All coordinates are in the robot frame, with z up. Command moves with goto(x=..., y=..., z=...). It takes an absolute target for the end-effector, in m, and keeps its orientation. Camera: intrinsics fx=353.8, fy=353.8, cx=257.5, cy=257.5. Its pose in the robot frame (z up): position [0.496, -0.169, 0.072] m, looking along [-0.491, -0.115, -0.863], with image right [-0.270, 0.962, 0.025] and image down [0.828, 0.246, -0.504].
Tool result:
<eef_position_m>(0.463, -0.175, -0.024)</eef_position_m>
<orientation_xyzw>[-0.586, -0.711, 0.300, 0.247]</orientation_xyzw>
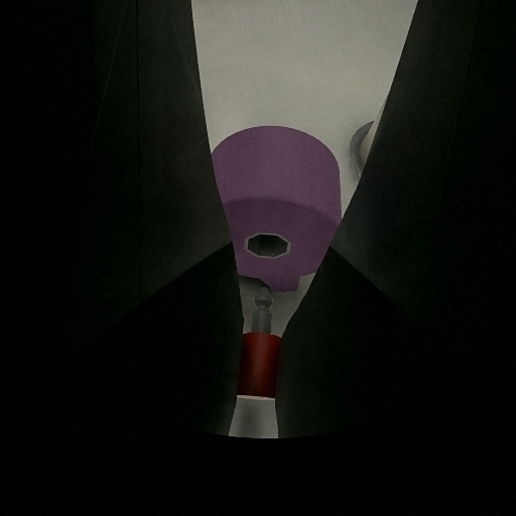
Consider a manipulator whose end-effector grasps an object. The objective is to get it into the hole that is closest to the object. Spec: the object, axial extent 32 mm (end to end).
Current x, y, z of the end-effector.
(0.463, -0.175, -0.024)
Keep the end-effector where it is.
goto(x=0.463, y=-0.175, z=-0.024)
